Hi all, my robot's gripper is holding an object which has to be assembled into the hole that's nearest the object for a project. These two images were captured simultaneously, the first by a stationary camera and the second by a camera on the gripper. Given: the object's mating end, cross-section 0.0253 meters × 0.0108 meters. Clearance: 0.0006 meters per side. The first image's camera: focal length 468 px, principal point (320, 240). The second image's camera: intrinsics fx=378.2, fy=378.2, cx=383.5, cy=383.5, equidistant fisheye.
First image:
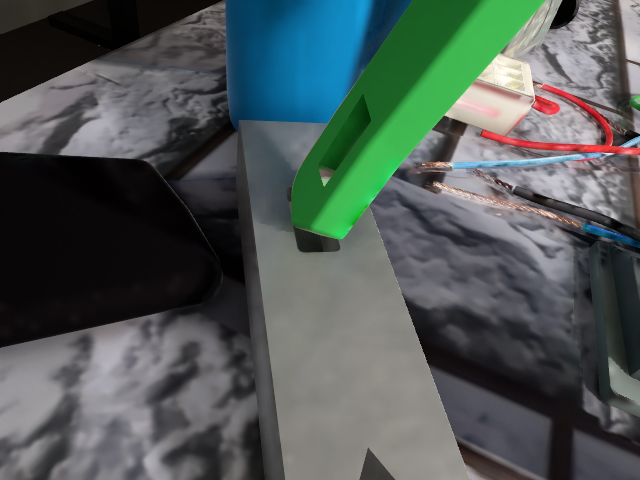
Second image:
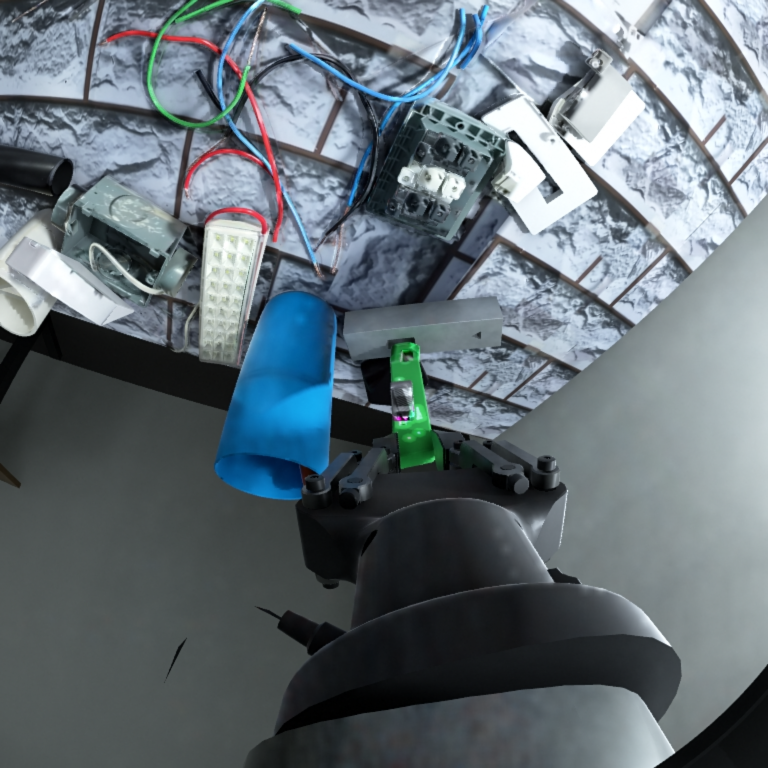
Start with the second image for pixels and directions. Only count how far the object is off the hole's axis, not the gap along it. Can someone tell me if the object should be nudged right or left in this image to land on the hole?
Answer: It should be nudged left.
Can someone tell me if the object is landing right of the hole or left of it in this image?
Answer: It's landing right of it.
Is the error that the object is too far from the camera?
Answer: Yes
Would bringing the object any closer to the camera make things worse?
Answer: No
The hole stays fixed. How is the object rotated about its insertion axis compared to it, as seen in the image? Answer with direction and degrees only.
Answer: clockwise 4 degrees
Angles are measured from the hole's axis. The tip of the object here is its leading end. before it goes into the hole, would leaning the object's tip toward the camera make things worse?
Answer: no
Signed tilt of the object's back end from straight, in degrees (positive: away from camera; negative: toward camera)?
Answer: -21°
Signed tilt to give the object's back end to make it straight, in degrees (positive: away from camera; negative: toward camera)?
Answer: +21°
